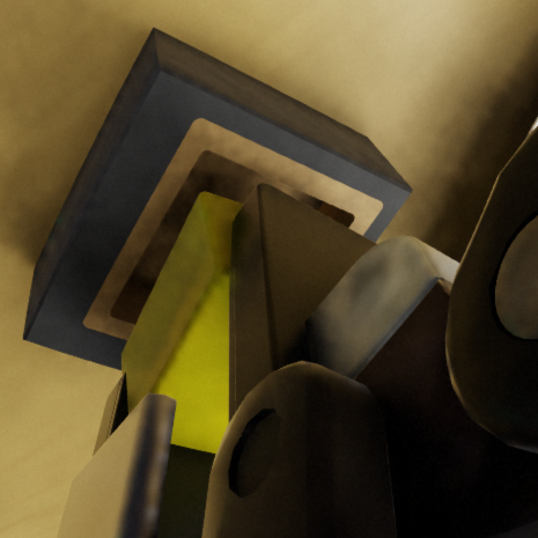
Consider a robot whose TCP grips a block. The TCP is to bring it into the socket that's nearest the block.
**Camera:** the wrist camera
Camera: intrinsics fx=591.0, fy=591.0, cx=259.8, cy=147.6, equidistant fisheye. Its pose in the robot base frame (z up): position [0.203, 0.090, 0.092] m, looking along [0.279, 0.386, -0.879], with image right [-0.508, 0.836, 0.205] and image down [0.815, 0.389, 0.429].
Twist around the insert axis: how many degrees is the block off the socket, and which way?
5°, counterclockwise
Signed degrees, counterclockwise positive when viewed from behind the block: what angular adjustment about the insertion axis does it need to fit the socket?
-5
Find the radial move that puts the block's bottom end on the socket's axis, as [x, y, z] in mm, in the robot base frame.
[-1.6, -1.2, 0.0]
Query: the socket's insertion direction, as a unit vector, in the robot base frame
[0.00, 0.00, -1.00]
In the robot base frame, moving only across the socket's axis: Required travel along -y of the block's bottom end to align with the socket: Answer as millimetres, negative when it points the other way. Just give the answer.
1.2
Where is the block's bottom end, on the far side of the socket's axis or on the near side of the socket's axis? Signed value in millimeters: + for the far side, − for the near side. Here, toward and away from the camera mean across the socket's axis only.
2.0
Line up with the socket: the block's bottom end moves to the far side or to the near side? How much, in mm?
Near side, 2.0 mm
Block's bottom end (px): (238, 301)
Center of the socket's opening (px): (230, 268)
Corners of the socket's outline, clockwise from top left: (203, 148), (357, 216), (251, 359), (107, 315)
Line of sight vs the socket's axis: 38°
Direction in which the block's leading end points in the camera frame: [-0.20, -0.43, 0.88]
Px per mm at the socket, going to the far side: 5.1
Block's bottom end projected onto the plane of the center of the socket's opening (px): (232, 278)
